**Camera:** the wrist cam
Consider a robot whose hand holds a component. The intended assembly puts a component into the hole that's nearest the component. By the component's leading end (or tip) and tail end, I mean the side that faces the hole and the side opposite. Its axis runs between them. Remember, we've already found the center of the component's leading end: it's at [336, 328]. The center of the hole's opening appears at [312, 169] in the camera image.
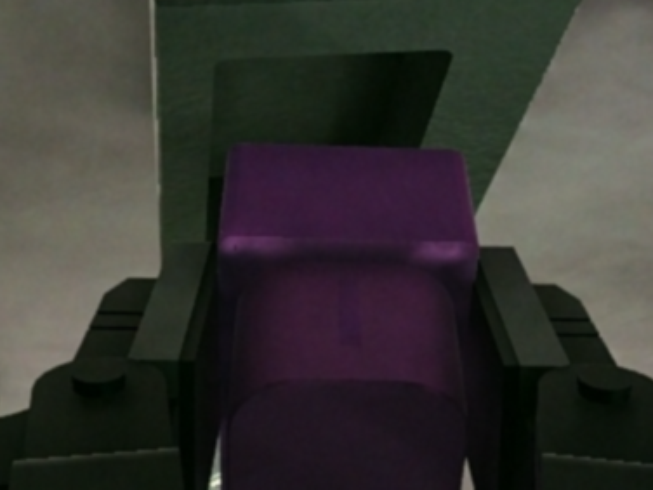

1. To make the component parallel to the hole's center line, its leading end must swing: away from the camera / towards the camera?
Towards

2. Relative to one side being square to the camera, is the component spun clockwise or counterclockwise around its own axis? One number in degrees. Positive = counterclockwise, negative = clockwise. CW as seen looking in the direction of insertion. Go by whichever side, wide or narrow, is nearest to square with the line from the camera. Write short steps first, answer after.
Across its leading end, its midline runs from [228, 326] to [443, 331]
Square to the camera, that would run from [228, 330] to [443, 327]
So it's rolled about 3° clockwise
Answer: -3

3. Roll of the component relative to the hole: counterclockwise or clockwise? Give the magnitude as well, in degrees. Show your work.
Across its leading end, its midline runs from [228, 326] to [443, 331]
Matched to the hole, that would run from [228, 323] to [442, 334]
So it's rolled about 2° counterclockwise
Answer: Counterclockwise, 2 deg
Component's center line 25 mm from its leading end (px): [338, 475]
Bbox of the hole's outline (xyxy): [204, 49, 455, 260]
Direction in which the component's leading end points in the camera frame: [-0.01, -0.53, 0.85]
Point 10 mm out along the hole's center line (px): [320, 230]
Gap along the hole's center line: 24.9 mm
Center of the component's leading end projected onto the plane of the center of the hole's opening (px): [316, 169]
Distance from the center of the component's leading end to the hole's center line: 0.5 mm
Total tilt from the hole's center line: 27 deg
